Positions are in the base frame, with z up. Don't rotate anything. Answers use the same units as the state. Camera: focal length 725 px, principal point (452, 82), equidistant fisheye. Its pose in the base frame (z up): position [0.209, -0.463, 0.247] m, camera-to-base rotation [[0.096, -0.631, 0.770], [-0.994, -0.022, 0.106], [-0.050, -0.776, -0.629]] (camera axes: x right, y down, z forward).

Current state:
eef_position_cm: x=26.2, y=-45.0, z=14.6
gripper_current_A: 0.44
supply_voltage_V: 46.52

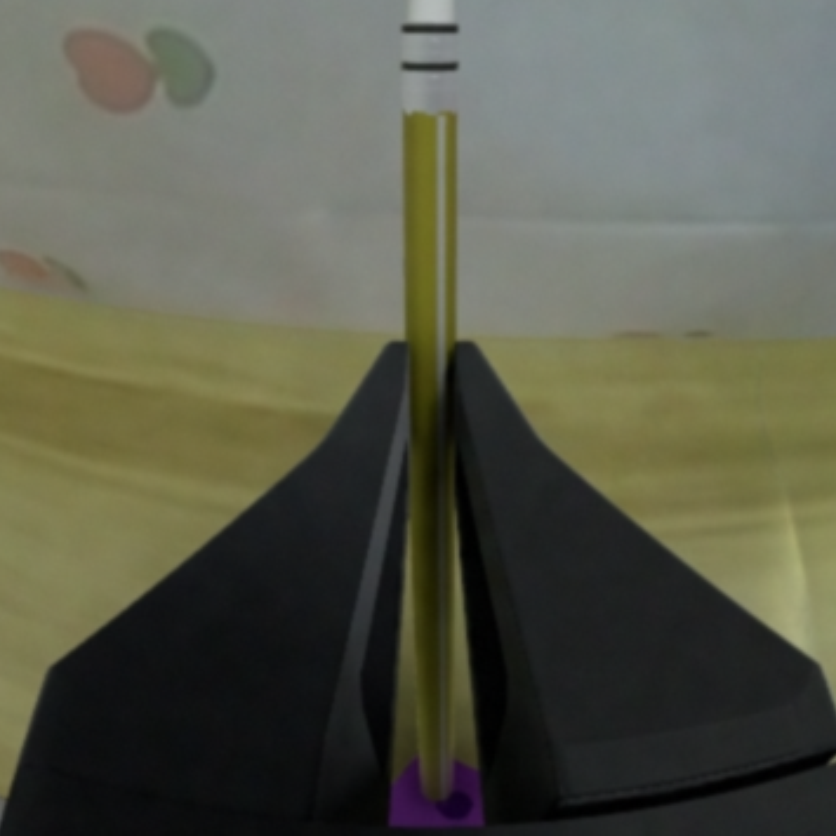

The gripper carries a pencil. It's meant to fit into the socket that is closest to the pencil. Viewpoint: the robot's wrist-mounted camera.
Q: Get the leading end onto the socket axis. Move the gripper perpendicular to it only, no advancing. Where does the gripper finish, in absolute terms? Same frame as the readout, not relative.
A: x=25.8, y=-45.5, z=14.8

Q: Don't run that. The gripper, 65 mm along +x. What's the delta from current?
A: x=6.5, y=0.0, z=0.0
